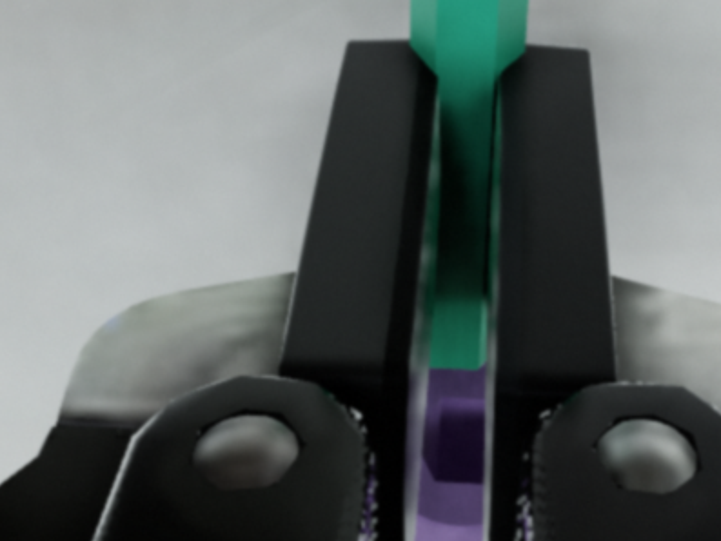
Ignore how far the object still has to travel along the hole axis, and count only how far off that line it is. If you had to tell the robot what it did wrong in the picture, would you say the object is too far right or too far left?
I'd say it's too far left.
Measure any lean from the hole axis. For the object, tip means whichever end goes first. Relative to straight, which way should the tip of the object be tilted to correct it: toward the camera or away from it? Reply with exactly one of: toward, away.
away
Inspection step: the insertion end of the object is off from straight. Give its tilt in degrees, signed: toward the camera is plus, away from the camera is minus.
18.3°
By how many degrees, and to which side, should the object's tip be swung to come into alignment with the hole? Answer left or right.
1.6 degrees, left
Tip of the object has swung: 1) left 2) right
2
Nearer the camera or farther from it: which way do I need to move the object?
Nearer the camera.
